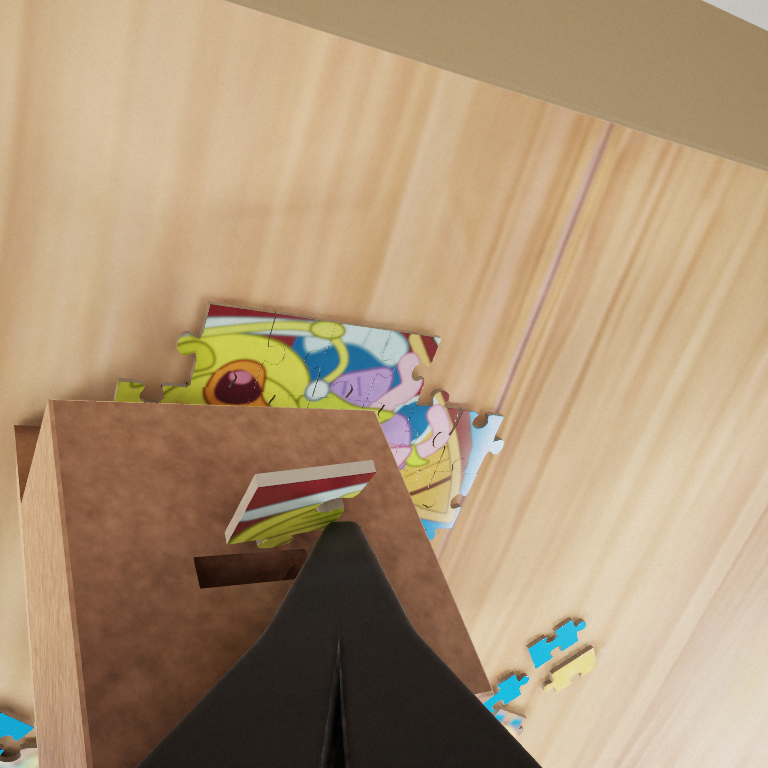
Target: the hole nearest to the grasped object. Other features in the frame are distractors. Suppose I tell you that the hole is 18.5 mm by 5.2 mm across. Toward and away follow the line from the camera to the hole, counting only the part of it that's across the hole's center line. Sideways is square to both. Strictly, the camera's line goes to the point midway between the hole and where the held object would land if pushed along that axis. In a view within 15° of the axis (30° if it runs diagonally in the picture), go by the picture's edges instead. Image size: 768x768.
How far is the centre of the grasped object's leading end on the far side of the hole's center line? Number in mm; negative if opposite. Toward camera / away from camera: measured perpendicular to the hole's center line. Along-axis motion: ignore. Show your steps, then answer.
Leading end at (270, 541), hole at (255, 567)
Gap along the axis ≈ 7.4 mm
Pushed straight in, it lands at (254, 568)
Its miss has a component of 1.1 px toward the camera
Scale that way ≈ 5.53 px/mm
Offset = 1.1 / 5.53 = 0.2 mm
Answer: -0.2

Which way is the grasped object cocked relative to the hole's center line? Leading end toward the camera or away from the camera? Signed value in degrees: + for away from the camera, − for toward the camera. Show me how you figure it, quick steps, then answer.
If it were straight, the grasped object would be seen about 38° from end-on
It's seen about 23° from end-on
Its back end leans 38 - 23 = 15° toward the camera, so its leading end points away from the camera
Answer: 15

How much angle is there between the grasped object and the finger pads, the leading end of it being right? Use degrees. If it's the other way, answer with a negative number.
-18

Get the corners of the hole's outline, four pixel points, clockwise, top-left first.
(193, 557), (305, 548), (314, 577), (200, 588)

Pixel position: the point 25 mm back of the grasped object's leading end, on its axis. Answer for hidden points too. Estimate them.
(317, 473)

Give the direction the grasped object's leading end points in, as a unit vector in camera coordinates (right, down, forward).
[-0.34, 0.49, 0.80]

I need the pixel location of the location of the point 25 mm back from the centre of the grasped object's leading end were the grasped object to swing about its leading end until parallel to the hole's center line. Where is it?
(338, 435)
